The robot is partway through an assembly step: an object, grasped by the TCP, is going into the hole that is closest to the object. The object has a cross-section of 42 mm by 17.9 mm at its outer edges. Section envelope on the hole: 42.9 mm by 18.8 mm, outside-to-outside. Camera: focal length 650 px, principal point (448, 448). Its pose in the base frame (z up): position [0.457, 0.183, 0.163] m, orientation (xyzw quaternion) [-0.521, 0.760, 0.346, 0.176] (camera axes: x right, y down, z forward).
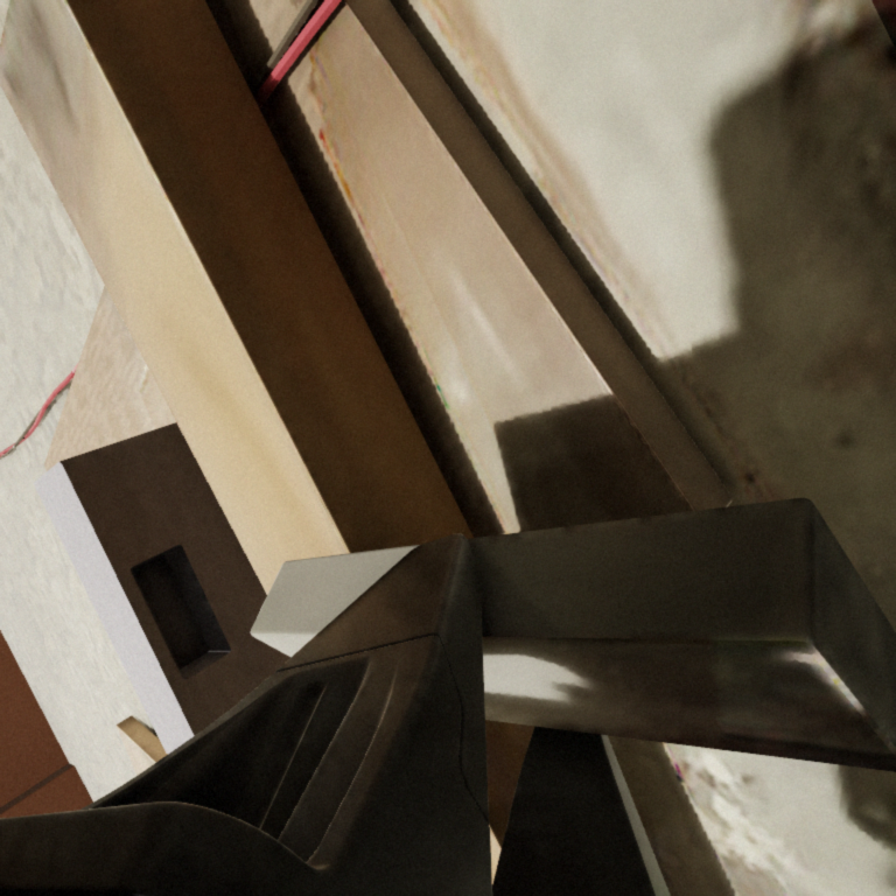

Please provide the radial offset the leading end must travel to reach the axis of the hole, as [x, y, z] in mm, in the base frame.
[8.2, 0.0, -5.2]

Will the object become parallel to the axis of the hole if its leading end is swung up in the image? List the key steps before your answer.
Leading end at (333, 636)
50 mm back along its center line: (496, 639)
If it were straight, that would be at (483, 633)
The difference has a component of 7.6 px down in the image
At about 5.67 px/mm, that's 7.6 / 5.67 = 1.3 mm
Its back end leans asin(1.3 / 50) = 1° that way, so its leading end points up in the image
Answer: No

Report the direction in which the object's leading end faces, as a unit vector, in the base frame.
[0.05, 1.00, 0.05]

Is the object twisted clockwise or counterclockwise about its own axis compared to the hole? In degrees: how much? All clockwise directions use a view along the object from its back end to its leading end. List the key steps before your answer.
Across its leading end, its midline runs from (318, 673) to (348, 601)
Matched to the hole, that would run from (305, 658) to (360, 617)
So it's rolled about 34° counterclockwise
Answer: Counterclockwise, 34°

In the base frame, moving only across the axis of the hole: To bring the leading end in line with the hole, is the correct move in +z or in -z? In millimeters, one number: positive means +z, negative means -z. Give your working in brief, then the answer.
Move down in the image ≈ -9.6 mm, along [-0.89, 0.00, 0.46]
Move away from the camera ≈ 0.9 mm, along [-0.46, 0.00, -0.89]
z: -9.6 × 0.46 + 0.9 × -0.89 = -5.2 mm
Answer: -5.2

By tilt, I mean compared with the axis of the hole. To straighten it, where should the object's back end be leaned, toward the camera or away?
It should be leaned toward the camera.

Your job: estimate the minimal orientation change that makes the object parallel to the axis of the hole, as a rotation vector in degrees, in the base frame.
[-3, 0, 3]

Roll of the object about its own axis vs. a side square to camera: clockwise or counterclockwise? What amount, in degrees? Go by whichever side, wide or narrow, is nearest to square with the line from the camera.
Clockwise, 24°

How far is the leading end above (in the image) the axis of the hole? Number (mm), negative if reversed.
-9.6

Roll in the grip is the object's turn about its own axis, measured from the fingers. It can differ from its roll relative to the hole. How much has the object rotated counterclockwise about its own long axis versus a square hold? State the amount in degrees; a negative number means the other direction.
+14
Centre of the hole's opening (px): (182, 611)
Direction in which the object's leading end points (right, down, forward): [-0.72, 0.18, 0.67]
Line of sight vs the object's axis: 36°
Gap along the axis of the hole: 97.4 mm
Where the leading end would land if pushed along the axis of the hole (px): (179, 640)
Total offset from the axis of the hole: 9.7 mm
